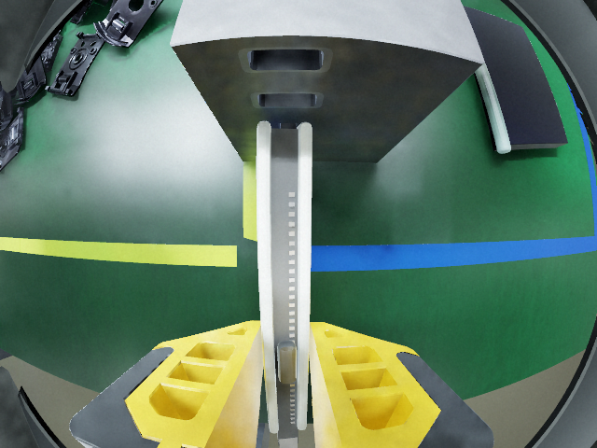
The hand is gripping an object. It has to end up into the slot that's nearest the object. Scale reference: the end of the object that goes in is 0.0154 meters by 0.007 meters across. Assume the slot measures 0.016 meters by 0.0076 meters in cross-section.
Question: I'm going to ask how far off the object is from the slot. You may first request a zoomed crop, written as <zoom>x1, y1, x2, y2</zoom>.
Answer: <zoom>180, 0, 470, 290</zoom>
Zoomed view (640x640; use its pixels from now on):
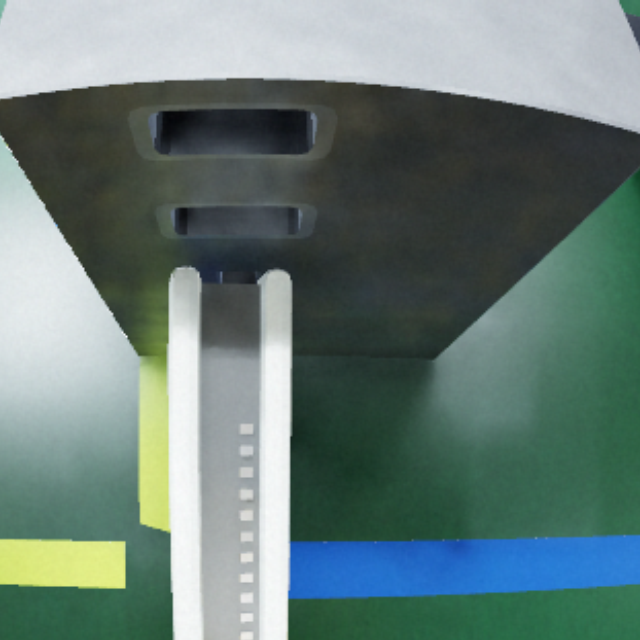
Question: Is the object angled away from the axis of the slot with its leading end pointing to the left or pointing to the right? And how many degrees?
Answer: 0°
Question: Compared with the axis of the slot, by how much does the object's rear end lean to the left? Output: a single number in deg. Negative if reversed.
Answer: 0
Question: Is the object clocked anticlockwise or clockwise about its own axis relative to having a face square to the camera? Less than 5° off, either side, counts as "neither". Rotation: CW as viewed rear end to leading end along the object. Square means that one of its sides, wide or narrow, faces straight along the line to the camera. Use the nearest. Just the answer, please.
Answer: clockwise
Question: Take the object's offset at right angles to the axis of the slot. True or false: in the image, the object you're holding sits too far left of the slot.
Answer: True
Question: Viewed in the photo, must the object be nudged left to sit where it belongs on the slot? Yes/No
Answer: No
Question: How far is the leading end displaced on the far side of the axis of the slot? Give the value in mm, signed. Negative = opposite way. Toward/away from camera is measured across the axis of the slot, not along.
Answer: +4.9
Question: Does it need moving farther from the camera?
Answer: No.
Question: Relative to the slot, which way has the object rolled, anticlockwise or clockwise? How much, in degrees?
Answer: 9° clockwise
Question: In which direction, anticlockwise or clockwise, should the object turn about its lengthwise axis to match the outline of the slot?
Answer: anticlockwise
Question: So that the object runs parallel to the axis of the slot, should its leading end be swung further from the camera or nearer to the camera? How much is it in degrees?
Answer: 13° further
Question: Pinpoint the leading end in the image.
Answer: (229, 270)
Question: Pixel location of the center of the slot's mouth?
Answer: (236, 221)
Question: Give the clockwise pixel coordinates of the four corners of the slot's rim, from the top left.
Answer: (168, 207), (303, 207), (298, 235), (175, 236)
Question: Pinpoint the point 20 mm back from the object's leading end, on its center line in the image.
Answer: (228, 423)
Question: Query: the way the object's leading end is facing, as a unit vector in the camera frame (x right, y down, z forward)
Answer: [0.00, -0.99, -0.17]
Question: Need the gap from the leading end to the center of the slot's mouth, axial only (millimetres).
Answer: 4.8
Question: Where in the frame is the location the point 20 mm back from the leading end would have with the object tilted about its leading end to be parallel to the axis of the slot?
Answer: (227, 421)
